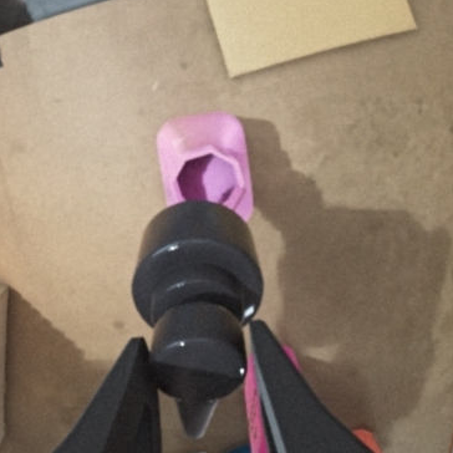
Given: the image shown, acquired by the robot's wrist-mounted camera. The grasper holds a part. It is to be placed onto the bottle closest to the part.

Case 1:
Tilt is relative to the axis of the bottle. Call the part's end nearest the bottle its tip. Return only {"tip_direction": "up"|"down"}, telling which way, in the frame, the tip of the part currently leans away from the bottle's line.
{"tip_direction": "up"}
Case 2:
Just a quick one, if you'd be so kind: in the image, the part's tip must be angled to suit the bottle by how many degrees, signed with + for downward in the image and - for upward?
+12.6°
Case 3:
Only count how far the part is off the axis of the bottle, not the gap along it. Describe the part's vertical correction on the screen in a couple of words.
Move it up
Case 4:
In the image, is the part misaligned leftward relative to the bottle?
Yes
